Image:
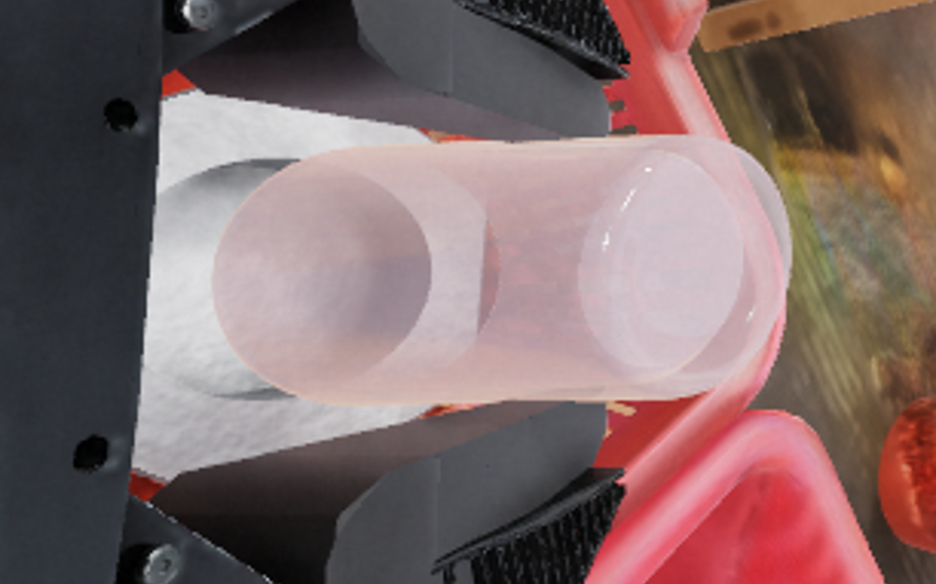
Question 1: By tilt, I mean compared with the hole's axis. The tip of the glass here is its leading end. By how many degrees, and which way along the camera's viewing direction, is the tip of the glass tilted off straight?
10° toward the camera
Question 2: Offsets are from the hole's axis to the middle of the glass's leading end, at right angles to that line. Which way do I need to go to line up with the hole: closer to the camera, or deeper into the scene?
Closer to the camera.
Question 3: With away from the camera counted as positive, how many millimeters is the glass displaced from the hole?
3.3 mm
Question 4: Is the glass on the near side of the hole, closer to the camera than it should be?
No
